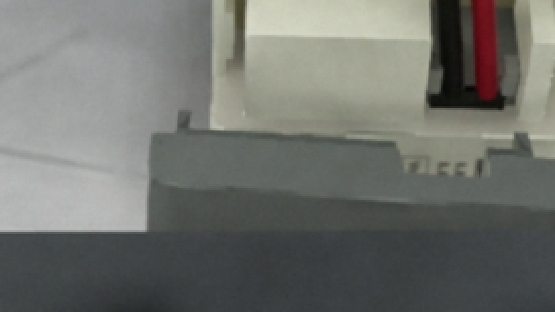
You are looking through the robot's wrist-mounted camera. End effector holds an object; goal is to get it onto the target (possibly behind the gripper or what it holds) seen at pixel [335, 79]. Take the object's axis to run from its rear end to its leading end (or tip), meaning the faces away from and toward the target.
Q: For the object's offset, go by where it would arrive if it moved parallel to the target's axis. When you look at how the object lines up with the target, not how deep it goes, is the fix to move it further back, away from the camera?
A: No

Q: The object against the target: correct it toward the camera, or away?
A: toward the camera

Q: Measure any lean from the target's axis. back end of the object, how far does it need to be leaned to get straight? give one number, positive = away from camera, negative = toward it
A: +11.3°

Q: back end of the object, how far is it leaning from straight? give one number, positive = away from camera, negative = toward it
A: -11.3°

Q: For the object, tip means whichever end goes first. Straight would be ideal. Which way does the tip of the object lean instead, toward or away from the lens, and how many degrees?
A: Away from the lens, 11.3°

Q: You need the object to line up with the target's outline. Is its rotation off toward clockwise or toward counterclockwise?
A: It's off toward clockwise.

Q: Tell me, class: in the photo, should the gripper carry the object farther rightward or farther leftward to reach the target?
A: It should carry it farther leftward.

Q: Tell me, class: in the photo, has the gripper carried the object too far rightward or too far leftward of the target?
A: It has carried it too far rightward.

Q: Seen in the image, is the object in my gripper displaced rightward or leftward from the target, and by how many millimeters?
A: Rightward, 0.7 mm
